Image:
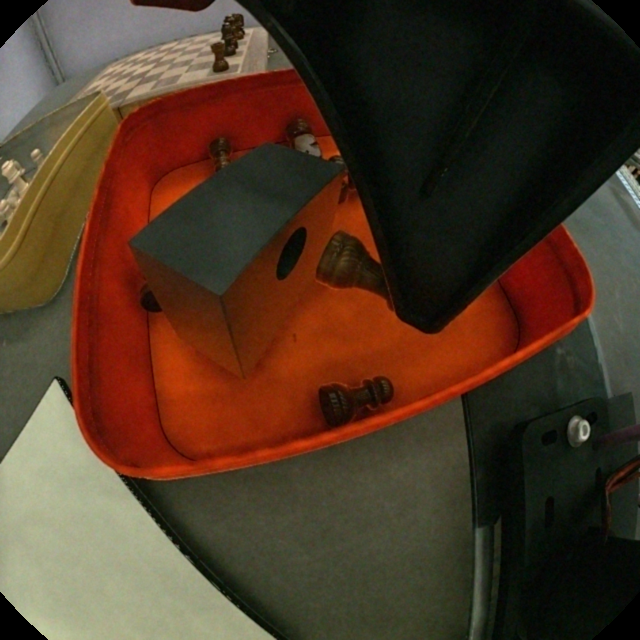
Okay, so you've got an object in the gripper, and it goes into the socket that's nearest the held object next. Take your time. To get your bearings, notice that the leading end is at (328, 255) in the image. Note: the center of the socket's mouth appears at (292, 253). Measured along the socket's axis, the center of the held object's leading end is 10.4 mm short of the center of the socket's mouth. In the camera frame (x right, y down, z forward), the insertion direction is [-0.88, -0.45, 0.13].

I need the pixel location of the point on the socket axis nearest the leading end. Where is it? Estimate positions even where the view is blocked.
(322, 267)
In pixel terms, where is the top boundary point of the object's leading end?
(340, 229)
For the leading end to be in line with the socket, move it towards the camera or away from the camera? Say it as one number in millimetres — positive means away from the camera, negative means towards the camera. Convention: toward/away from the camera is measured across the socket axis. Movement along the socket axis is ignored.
0.0
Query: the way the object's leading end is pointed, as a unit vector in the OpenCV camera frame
[-0.88, -0.46, 0.13]
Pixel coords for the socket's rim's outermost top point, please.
(304, 227)
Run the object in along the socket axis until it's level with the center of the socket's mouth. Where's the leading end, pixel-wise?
(297, 241)
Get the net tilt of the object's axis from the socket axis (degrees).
0.4°
